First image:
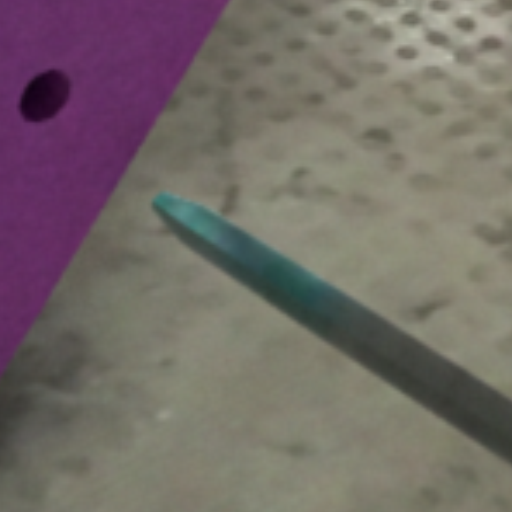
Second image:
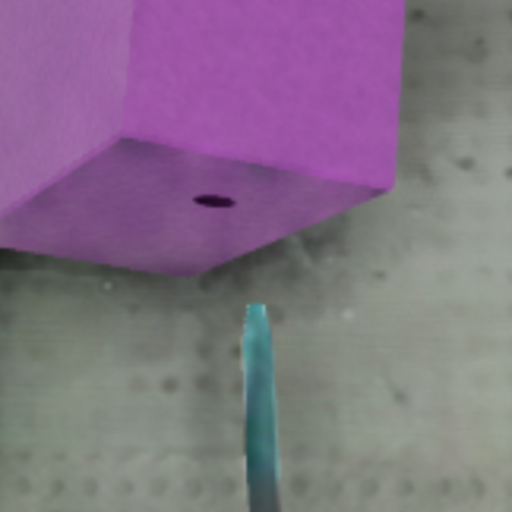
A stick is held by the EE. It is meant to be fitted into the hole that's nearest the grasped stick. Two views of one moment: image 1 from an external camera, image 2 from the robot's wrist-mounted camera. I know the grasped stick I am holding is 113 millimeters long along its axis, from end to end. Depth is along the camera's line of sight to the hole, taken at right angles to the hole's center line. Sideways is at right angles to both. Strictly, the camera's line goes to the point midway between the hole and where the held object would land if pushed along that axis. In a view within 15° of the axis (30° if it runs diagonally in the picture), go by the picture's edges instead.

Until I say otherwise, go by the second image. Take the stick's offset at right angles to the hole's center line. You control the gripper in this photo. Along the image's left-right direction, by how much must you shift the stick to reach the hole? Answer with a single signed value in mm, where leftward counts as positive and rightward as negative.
+5 mm
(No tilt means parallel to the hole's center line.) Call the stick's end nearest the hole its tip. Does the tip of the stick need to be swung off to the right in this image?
Yes.
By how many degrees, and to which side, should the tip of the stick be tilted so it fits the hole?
6° to the right
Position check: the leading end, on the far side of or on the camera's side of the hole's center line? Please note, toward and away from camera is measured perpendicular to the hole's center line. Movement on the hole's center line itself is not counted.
Far side
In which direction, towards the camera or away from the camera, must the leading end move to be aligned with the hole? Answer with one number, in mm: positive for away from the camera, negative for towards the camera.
-5
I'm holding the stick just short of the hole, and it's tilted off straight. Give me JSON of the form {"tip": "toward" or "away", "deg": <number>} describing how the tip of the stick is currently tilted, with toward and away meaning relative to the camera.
{"tip": "away", "deg": 6}
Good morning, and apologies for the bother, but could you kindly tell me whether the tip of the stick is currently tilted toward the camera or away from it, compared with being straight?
Away
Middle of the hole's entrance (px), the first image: (45, 96)
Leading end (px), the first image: (160, 202)
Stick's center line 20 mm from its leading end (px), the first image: (335, 316)
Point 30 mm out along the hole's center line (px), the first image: (261, 309)
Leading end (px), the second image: (256, 305)
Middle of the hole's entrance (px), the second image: (214, 201)
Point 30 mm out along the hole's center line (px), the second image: (193, 469)
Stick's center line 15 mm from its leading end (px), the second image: (261, 434)
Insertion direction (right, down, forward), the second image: [0.05, -0.97, 0.22]
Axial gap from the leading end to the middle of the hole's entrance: 11 mm
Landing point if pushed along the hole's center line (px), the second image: (262, 215)
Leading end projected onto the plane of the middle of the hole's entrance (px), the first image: (90, 134)
